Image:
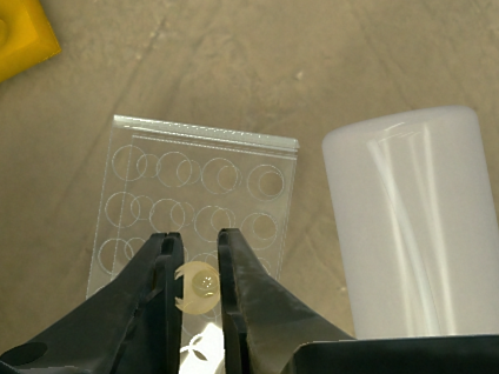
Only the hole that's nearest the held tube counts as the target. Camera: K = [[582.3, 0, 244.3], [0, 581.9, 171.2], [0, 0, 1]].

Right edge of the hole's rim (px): [222, 271]
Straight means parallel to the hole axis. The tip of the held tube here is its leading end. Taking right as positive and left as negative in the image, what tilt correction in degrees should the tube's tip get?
9.1°
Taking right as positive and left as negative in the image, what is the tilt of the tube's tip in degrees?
-9.1°
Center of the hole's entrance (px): [205, 271]
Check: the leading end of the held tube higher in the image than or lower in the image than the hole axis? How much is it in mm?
1.8 mm lower
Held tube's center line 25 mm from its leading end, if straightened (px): [190, 296]
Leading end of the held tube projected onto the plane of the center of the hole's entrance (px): [214, 276]
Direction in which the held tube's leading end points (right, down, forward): [-0.03, 0.18, 0.98]
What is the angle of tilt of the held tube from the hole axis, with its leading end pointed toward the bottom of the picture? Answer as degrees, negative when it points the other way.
8.2
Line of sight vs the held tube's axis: 1.9 deg
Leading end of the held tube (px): [206, 283]
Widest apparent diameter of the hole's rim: 36 px
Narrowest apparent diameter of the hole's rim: 34 px
